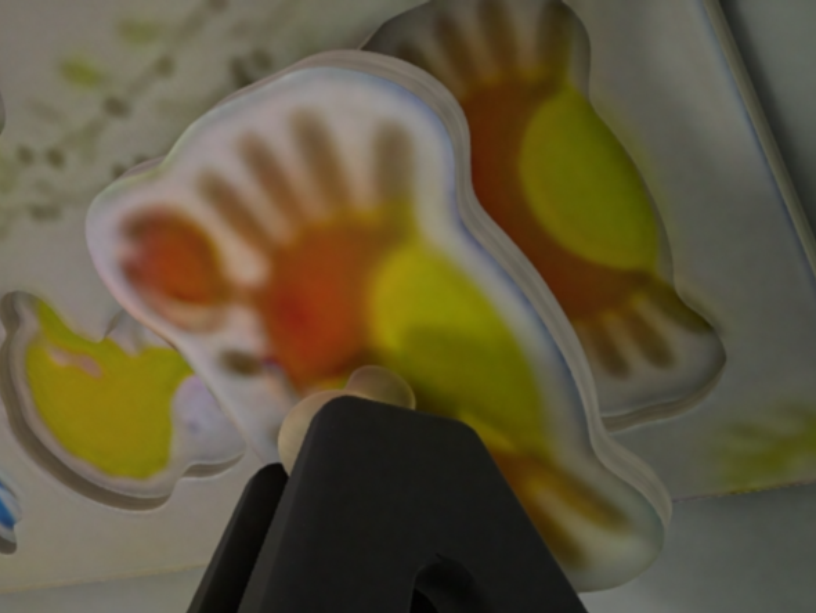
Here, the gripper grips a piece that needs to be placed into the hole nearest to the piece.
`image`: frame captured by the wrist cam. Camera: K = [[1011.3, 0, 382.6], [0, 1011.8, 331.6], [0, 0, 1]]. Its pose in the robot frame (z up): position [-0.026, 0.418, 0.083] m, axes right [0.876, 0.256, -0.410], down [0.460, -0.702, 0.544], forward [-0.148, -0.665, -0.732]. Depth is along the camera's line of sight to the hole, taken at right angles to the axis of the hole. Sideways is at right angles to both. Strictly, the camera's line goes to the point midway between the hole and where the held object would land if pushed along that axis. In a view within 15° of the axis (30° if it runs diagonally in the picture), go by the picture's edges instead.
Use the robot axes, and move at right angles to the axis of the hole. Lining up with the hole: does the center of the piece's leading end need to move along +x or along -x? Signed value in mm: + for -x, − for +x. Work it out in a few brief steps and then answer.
Move right ≈ 2.5 mm, along [0.98, -0.18, 0.00]
Move to the far side ≈ 3.8 mm, along [-0.18, -0.98, 0.00]
x: 2.5 × 0.98 + 3.8 × -0.18 = 1.8 mm
=> -1.8
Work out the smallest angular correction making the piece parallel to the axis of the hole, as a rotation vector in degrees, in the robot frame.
[-1, -1, 0]
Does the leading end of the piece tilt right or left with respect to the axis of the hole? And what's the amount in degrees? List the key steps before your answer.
Leading end at (377, 366)
10 mm back along its center line: (333, 431)
If it were straight, that would be at (331, 429)
The difference has a component of 3.1 px right
At about 11.05 px/mm, that's 3.1 / 11.05 = 0.3 mm
Its back end leans asin(0.3 / 10) = 2° that way, so its leading end points left
=> Left, 2°
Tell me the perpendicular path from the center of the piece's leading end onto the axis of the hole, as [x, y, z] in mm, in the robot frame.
[1.8, -4.1, 0.0]
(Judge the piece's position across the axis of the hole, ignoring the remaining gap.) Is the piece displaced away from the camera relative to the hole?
No
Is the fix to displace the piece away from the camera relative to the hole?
Yes
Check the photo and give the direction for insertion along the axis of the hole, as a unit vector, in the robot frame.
[0.00, 0.00, -1.00]
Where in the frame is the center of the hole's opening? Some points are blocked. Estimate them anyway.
(489, 247)
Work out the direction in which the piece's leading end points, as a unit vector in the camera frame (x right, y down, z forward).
[0.39, -0.57, 0.73]
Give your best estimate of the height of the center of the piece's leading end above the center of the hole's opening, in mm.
32.1 mm
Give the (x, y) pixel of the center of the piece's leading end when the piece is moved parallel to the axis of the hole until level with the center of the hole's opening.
(487, 215)
